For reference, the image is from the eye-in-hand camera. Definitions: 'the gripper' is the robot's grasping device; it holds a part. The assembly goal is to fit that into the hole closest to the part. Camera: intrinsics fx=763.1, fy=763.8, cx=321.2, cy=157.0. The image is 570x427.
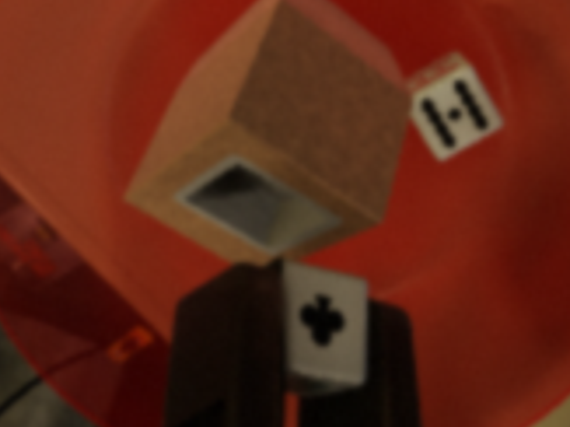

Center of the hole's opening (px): [254, 209]
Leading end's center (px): [298, 278]
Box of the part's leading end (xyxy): [230, 252, 371, 300]
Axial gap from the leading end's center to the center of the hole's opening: 7.8 mm
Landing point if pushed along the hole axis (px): [312, 236]
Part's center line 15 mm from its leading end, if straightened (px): [270, 369]
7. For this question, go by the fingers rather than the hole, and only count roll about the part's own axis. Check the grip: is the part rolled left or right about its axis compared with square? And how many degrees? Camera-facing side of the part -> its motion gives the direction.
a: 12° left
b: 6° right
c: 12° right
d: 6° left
d
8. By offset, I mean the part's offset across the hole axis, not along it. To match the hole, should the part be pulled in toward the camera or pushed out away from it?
Pulled in
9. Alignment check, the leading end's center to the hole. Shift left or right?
Left
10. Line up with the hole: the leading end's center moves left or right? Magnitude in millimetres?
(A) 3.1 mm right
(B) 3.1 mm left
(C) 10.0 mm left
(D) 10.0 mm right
C
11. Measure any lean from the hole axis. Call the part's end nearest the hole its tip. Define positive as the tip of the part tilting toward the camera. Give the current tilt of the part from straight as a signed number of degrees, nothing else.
8
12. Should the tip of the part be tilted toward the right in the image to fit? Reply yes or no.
yes
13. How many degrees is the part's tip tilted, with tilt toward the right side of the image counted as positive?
-12°
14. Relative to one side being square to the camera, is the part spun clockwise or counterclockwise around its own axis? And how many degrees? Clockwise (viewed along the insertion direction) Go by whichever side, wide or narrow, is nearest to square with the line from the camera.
Clockwise, 27°
